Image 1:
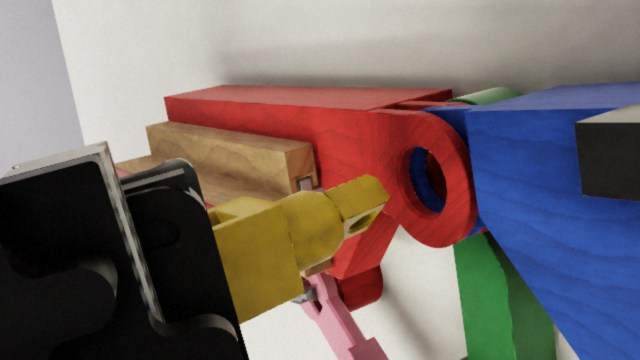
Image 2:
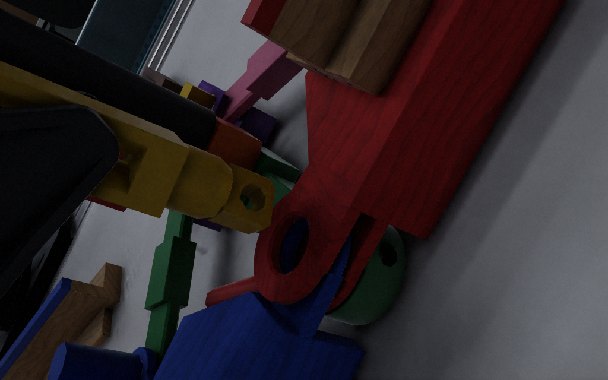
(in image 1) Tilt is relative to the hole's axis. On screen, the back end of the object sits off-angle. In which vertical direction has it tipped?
Down
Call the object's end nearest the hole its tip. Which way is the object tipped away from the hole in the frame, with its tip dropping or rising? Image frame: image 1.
rising
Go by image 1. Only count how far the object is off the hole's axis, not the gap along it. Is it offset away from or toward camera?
Away
